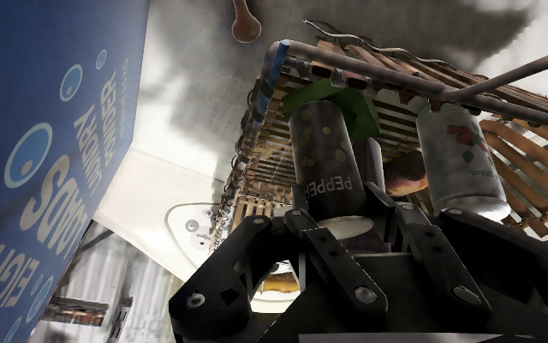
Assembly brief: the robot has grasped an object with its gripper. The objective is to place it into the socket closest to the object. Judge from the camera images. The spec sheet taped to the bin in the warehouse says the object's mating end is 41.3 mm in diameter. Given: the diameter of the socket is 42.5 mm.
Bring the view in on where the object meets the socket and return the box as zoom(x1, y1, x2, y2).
zoom(170, 0, 440, 270)
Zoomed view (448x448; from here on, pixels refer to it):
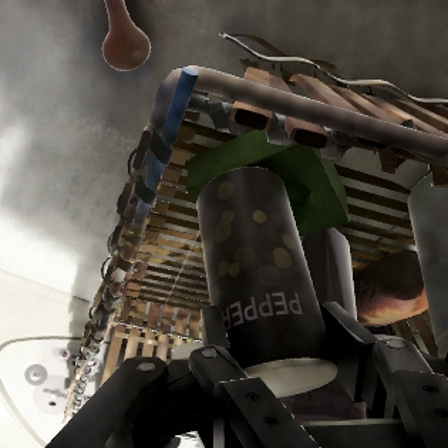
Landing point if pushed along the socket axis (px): [240, 182]
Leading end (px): [239, 196]
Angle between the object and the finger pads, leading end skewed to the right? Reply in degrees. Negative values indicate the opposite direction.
-3
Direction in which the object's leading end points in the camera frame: [-0.09, -0.86, 0.50]
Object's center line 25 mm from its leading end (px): [249, 239]
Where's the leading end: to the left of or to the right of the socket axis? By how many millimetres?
14.8 mm left
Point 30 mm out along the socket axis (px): [270, 254]
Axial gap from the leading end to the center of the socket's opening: 9.1 mm
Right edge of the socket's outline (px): [314, 206]
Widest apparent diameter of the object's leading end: 88 px
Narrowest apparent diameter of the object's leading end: 55 px
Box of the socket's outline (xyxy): [228, 176, 314, 232]
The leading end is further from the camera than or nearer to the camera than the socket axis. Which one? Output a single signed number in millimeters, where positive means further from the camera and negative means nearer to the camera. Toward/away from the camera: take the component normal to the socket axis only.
-17.2
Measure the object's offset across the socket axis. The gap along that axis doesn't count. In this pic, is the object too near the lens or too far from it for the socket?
Too near
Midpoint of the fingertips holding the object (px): [265, 323]
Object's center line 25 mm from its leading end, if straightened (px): [237, 238]
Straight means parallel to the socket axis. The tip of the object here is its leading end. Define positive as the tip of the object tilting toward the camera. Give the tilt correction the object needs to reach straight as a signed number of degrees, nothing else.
-3
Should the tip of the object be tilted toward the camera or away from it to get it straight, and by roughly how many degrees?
Away from the camera, 3°
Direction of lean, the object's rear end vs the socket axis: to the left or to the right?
Right
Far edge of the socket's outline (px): [268, 233]
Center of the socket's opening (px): [270, 206]
